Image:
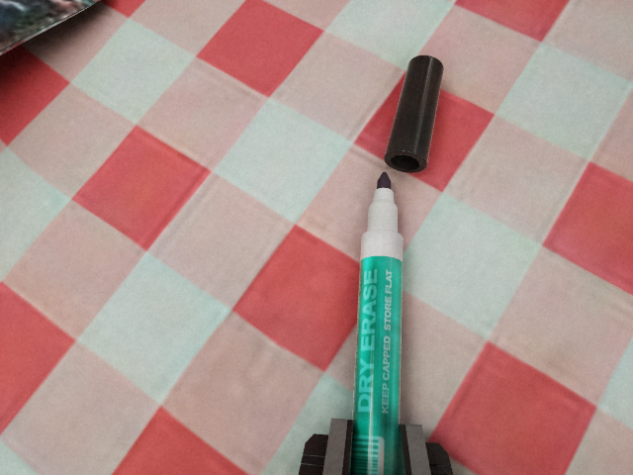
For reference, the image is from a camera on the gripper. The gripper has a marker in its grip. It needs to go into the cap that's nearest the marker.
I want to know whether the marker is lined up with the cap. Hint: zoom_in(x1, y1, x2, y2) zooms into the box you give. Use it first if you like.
zoom_in(340, 130, 450, 240)
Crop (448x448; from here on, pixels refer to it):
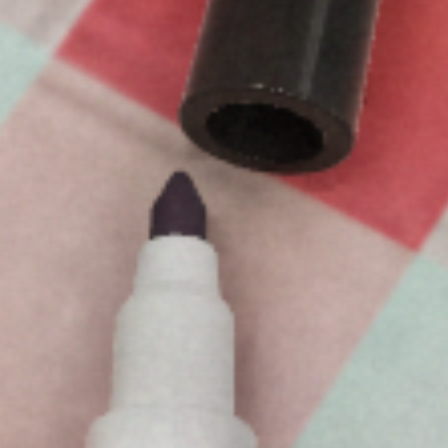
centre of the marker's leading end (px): [180, 172]
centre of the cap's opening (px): [264, 133]
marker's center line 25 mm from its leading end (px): [171, 421]
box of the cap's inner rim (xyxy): [205, 103, 323, 162]
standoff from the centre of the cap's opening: 5.4 mm
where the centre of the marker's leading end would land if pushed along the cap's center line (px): [192, 122]
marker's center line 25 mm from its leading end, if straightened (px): [122, 419]
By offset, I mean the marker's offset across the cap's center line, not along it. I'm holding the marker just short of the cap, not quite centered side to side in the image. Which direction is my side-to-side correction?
Rightward.
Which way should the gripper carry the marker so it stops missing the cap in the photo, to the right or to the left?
It should carry it to the right.
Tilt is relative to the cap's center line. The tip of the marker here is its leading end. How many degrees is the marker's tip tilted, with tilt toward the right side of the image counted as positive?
-10°
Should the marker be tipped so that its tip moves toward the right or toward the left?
Its tip should move toward the right.
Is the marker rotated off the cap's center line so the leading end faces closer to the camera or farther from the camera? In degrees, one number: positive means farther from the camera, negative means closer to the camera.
3
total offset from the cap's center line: 6.7 mm
